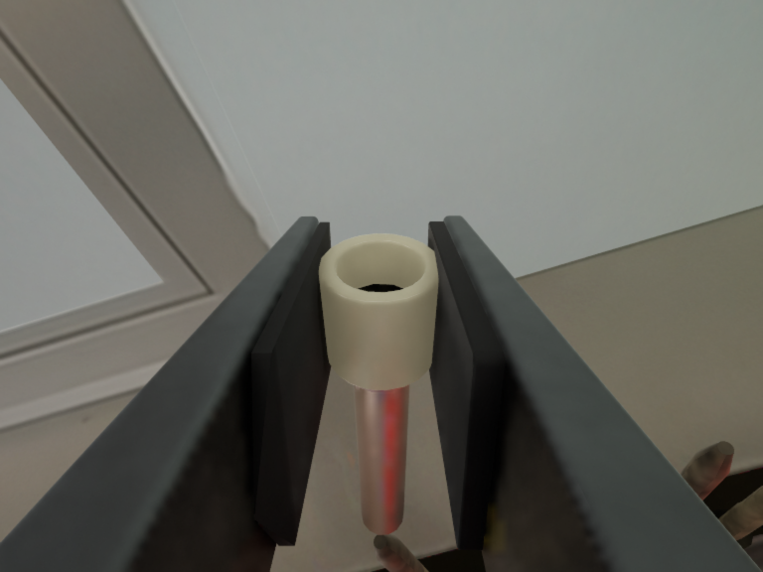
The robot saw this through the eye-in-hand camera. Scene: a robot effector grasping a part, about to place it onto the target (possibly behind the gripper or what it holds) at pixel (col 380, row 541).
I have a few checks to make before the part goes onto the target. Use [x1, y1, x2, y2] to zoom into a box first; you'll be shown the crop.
[300, 452, 420, 572]
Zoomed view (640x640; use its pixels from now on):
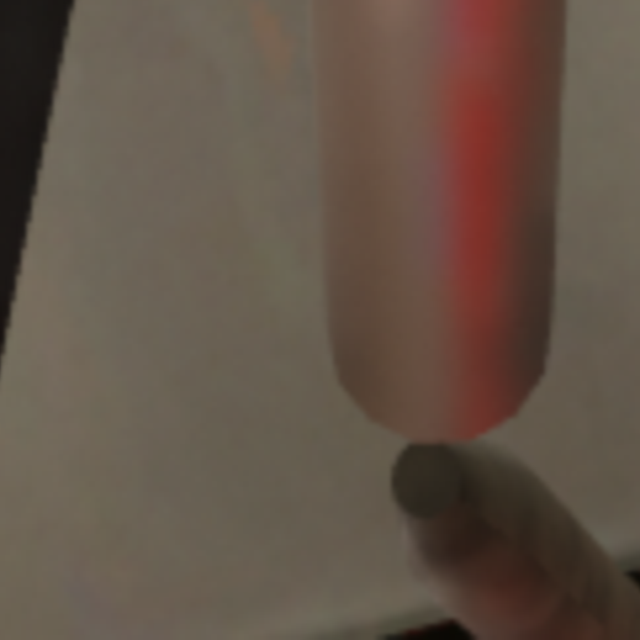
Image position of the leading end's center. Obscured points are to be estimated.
(439, 327)
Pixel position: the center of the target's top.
(426, 478)
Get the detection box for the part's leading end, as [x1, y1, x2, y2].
[327, 220, 551, 442]
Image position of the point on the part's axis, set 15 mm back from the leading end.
(438, 178)
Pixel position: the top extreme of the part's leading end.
(439, 218)
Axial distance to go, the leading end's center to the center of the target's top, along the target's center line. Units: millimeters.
8 mm
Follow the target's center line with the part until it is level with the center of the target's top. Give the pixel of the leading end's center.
(471, 364)
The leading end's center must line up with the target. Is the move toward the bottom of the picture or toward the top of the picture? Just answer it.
down
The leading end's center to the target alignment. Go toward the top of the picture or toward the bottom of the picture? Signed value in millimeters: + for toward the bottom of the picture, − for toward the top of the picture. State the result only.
6
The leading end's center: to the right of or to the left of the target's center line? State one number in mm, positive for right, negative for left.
3
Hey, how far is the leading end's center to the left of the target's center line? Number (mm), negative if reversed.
-3
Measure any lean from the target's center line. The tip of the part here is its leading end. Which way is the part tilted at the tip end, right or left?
Left
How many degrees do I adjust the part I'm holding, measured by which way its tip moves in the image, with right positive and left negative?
13°
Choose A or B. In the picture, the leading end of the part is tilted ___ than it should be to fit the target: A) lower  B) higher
A
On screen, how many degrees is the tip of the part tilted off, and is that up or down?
12°, down
